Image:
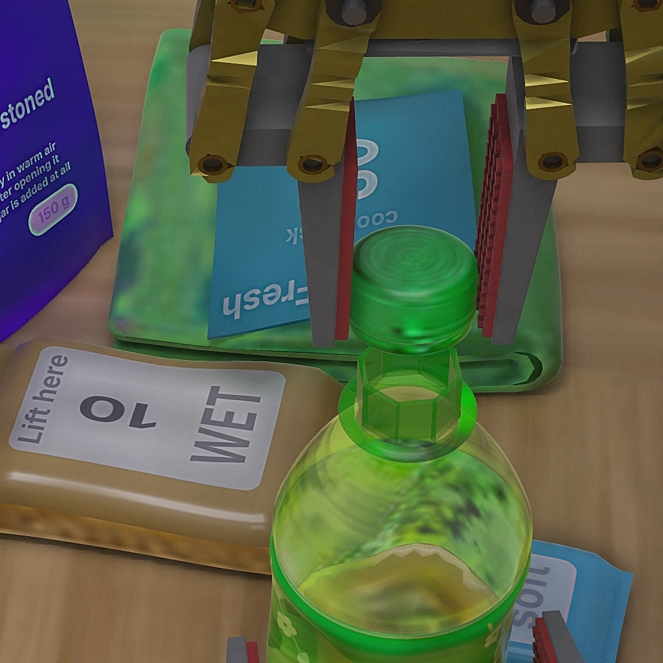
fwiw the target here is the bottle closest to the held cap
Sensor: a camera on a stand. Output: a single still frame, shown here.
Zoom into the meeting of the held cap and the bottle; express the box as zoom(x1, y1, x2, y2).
zoom(280, 210, 550, 480)
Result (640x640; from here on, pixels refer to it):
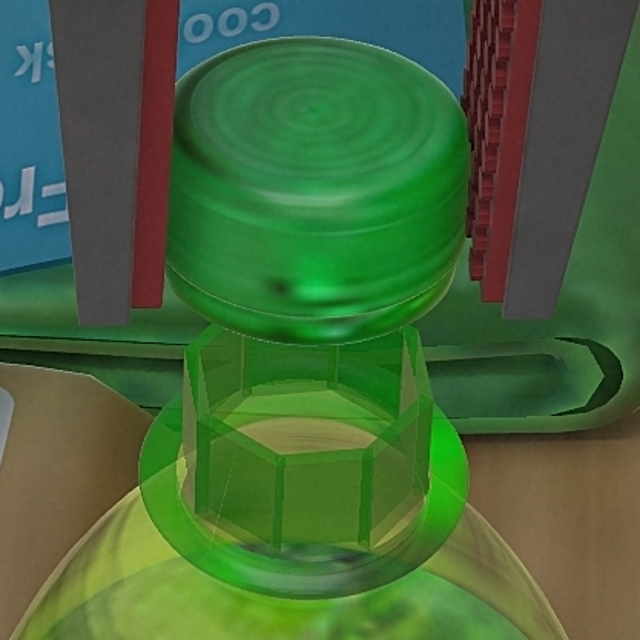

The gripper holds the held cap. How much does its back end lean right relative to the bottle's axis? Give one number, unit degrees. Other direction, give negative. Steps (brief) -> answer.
Leading end at [307, 260]
10 mm back along its center line: [310, 173]
If it were straight, that would be at [310, 185]
The difference has a component of 0.7 px left
At about 10.7 px/mm, that's 0.7 / 10.7 = 0.1 mm
Its back end leans asin(0.1 / 10) = 1° that way, so its leading end points right
Answer: -1

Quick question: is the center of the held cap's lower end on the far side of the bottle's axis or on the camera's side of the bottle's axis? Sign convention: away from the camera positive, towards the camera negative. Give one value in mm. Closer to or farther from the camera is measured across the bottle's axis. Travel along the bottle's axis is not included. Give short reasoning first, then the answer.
Leading end at [307, 260], bottle at [308, 374]
Gap along the axis ≈ 13.4 mm
Pushed straight on, it lands at [302, 358]
Its miss has a component of 16.4 px away from the camera
Scale that way ≈ 7.57 px/mm
Offset = 16.4 / 7.57 = 2.2 mm
Answer: +2.2

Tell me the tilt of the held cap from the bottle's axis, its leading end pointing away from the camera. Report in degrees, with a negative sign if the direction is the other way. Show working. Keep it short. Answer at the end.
Leading end at [307, 260]
10 mm back along its center line: [310, 173]
If it were straight, that would be at [310, 185]
The difference has a component of 13.4 px away from the camera
At about 7.55 px/mm, that's 13.4 / 7.55 = 1.8 mm
Its back end leans asin(1.8 / 10) = 10° that way, so its leading end points towards the camera
Answer: -10

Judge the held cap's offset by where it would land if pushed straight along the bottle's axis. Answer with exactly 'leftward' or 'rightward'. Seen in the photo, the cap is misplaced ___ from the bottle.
leftward

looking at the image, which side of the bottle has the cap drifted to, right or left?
left

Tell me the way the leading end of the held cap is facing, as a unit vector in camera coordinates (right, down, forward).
[-0.01, 0.81, 0.58]

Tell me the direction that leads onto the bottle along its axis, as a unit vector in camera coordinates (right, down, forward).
[-0.01, 0.69, 0.72]

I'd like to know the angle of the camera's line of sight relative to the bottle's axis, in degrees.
43°
